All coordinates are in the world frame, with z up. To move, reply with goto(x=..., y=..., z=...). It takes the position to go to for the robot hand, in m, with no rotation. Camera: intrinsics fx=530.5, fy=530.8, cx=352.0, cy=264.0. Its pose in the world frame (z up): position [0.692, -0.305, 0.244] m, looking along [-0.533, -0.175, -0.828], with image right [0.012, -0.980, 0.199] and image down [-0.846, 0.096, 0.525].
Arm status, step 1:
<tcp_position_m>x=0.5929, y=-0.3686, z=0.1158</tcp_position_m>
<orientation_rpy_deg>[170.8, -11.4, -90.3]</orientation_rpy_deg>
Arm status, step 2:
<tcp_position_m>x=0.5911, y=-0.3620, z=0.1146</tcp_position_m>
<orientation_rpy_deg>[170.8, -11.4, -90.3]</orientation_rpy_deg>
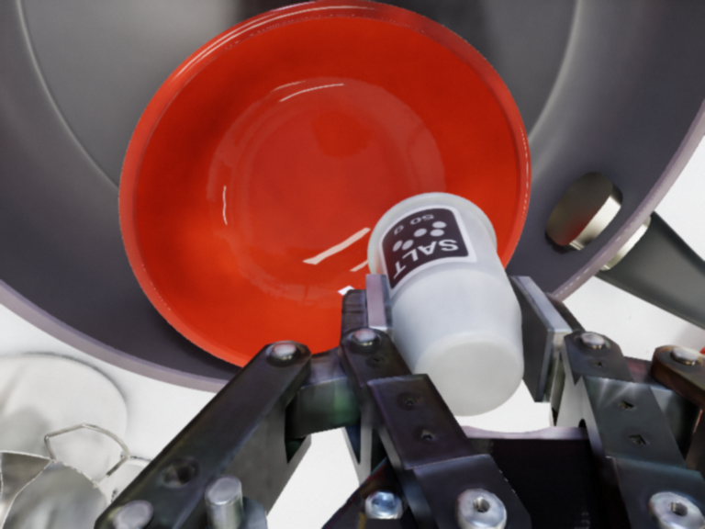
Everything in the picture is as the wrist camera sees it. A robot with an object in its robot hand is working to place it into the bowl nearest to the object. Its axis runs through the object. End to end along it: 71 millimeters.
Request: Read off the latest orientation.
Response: [170.8, -11.4, -90.3]
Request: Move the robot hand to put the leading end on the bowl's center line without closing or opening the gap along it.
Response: goto(x=0.5901, y=-0.3329, z=0.1146)
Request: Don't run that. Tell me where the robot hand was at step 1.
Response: x=0.5929, y=-0.3686, z=0.1158
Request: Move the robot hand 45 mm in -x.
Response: goto(x=0.5461, y=-0.3620, z=0.1146)
